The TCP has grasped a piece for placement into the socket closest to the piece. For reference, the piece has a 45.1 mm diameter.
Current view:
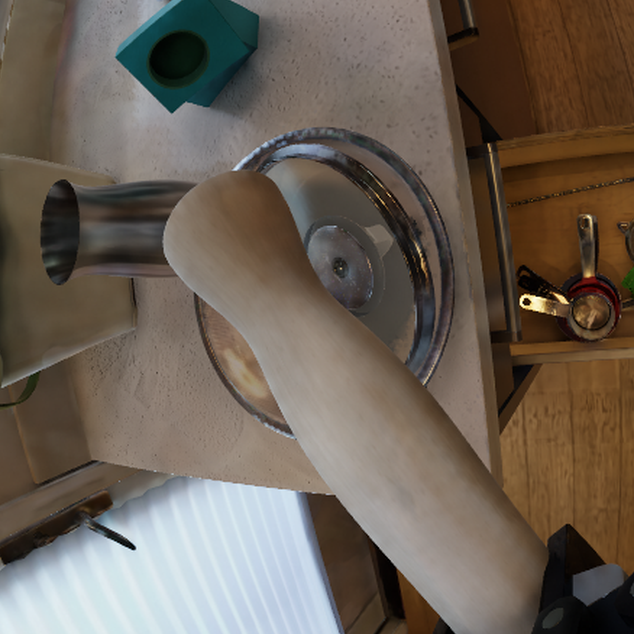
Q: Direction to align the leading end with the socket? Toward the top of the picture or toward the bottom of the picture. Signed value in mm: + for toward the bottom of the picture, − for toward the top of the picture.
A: 2.7
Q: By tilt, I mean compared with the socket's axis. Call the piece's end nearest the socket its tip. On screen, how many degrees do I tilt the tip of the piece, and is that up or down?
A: 11°, down
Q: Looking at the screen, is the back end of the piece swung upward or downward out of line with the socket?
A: downward
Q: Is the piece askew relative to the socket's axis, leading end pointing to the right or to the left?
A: Left
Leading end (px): (220, 221)
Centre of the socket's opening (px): (178, 59)
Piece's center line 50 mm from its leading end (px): (291, 322)
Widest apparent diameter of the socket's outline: 61 px
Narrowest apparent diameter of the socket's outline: 52 px
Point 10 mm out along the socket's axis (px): (178, 62)
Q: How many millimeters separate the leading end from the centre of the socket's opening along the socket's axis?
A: Can't tell exactly when looking along the axis: about 231 to 272 mm. A side view would help.
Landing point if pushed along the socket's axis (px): (179, 56)
